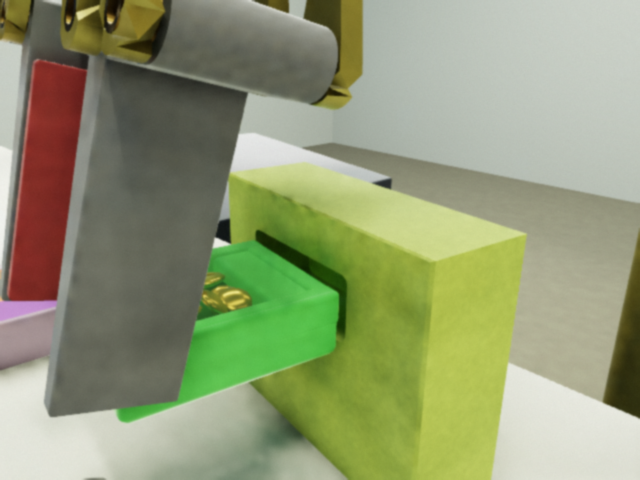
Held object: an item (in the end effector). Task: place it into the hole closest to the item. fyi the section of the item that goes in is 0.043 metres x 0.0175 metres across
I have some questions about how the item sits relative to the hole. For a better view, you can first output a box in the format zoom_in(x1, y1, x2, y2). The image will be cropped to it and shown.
zoom_in(160, 180, 380, 400)
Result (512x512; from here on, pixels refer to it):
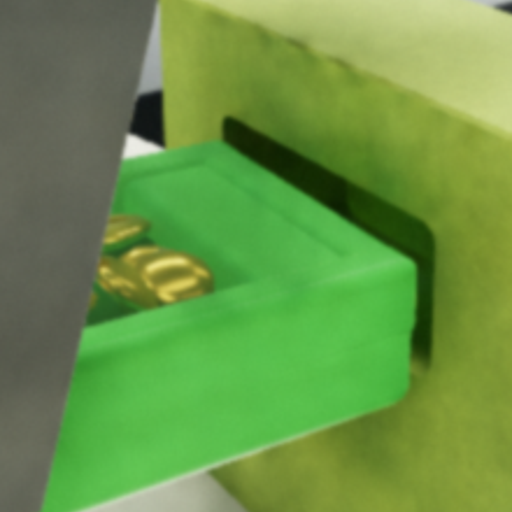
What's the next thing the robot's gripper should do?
Shift the item 2.1 mm up in the image and 0.9 mm towards the camera. Then push it straight in.
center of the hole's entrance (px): [317, 236]
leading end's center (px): [312, 257]
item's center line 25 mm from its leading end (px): [114, 310]
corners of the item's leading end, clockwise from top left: [222, 134], [424, 259], [418, 402], [224, 254]
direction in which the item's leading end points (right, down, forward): [0.82, -0.18, 0.54]
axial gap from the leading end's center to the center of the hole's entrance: 0.9 mm
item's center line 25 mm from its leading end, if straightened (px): [115, 312]
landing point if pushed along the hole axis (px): [318, 255]
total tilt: 1°
